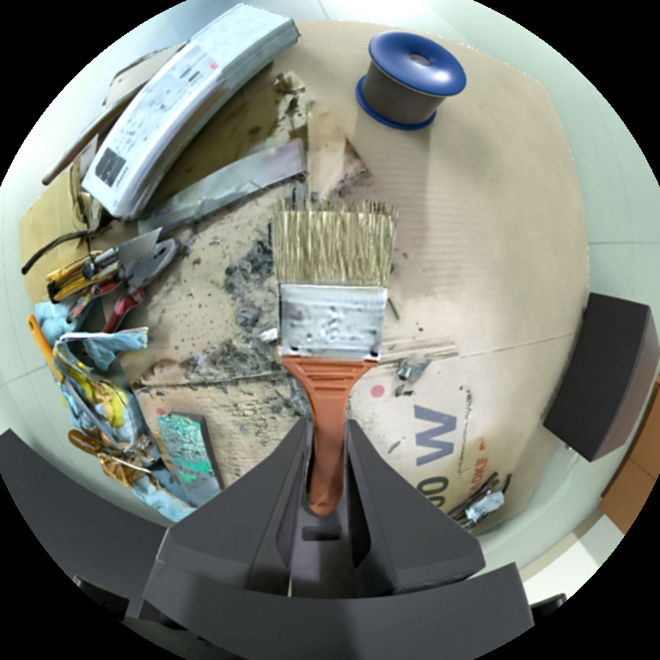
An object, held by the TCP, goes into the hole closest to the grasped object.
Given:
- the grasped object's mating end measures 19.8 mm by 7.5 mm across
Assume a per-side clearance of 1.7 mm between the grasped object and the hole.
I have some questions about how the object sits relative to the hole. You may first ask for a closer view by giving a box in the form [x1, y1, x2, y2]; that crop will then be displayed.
[270, 410, 410, 550]
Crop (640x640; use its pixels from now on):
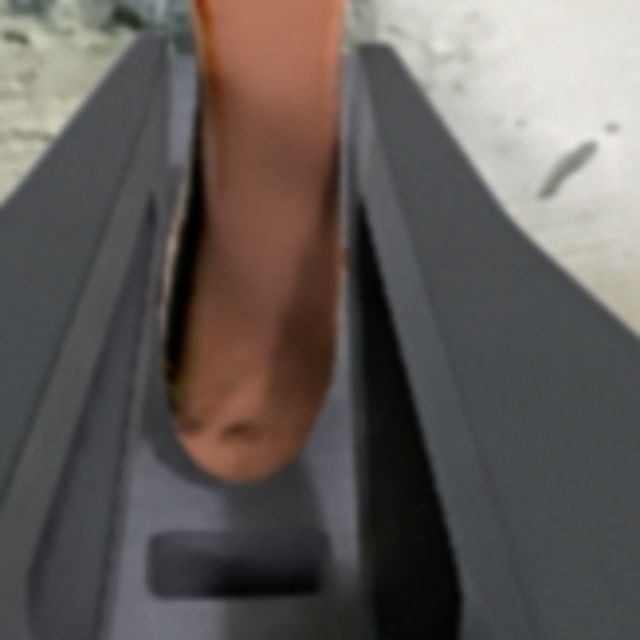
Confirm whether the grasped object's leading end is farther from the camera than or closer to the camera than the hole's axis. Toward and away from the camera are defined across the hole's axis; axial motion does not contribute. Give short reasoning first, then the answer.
Leading end at (242, 464), hole at (240, 563)
Gap along the axis ≈ 5.6 mm
Pushed straight in, it lands at (241, 486)
Its miss has a component of 76.9 px farther from the camera
Scale that way ≈ 6.16 px/mm
Offset = 76.9 / 6.16 = 12.5 mm
=> Farther
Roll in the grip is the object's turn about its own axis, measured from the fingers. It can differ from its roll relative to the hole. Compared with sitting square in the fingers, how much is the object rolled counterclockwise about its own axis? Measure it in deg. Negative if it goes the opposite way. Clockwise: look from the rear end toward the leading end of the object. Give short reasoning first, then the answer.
Across its leading end, its midline runs from (214, 465) to (270, 463)
Square in the fingers, that would run from (214, 463) to (270, 465)
So it's rolled about 7° counterclockwise
=> 7
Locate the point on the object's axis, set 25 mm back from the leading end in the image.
(247, 347)
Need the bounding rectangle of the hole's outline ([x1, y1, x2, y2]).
[144, 526, 336, 600]
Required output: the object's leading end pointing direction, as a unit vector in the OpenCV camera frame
[-0.04, 0.97, 0.24]
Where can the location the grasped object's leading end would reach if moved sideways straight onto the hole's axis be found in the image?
(241, 543)
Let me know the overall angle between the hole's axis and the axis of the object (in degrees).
1
